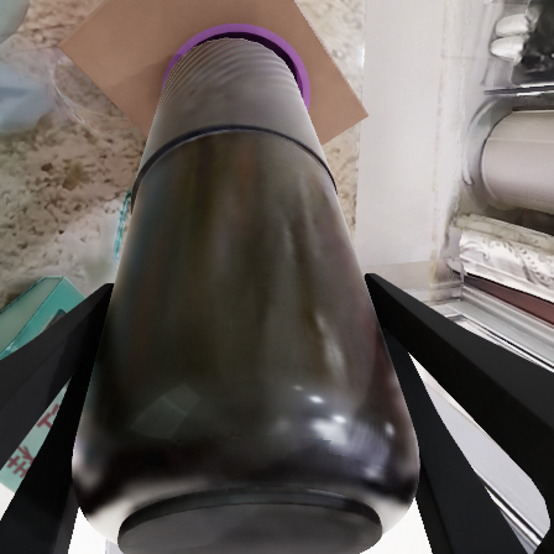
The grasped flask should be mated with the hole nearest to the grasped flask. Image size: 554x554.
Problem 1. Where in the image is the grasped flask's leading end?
[230, 106]
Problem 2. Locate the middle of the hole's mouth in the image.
[236, 101]
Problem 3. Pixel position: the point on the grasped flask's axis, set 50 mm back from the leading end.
[232, 152]
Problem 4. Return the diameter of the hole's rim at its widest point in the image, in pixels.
135 px
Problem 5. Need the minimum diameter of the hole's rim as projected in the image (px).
127 px
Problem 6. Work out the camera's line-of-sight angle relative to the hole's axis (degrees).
21 degrees
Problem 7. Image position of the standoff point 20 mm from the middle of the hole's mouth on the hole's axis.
[237, 114]
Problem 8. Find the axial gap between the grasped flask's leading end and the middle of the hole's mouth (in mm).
8.3 mm
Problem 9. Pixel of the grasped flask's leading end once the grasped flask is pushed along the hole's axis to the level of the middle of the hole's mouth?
[230, 101]
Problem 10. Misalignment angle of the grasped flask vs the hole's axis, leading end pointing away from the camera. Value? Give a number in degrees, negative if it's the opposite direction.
-4
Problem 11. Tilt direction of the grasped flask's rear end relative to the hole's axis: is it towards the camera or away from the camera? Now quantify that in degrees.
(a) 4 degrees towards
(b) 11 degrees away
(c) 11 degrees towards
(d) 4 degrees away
d
